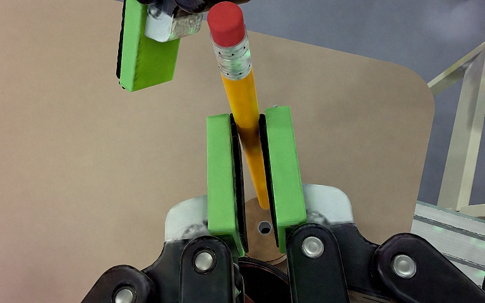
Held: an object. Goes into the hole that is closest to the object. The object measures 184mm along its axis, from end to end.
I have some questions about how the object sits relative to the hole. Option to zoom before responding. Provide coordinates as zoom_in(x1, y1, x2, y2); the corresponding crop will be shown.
zoom_in(220, 150, 320, 250)
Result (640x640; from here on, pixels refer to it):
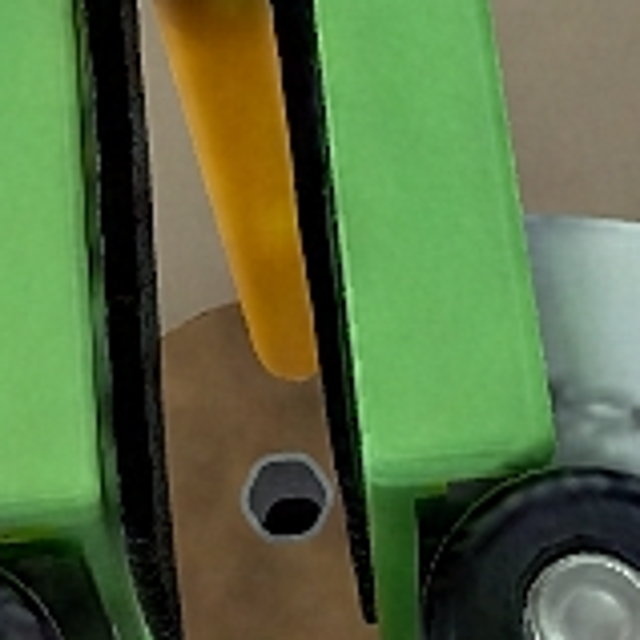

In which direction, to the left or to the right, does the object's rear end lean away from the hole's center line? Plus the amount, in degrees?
0°

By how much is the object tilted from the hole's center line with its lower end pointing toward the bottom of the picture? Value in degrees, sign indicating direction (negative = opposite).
0

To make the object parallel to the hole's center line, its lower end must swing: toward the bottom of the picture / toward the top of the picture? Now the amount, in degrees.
0°

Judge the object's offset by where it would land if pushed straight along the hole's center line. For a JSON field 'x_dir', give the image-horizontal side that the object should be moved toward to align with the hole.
left

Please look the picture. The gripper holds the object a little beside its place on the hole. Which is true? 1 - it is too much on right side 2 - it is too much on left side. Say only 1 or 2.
1

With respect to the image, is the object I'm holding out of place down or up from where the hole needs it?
up

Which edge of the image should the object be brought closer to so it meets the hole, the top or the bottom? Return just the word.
bottom

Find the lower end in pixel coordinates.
(301, 378)

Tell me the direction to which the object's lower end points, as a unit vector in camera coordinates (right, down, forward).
[0.10, 0.34, 0.93]

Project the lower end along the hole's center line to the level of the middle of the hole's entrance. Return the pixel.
(304, 395)
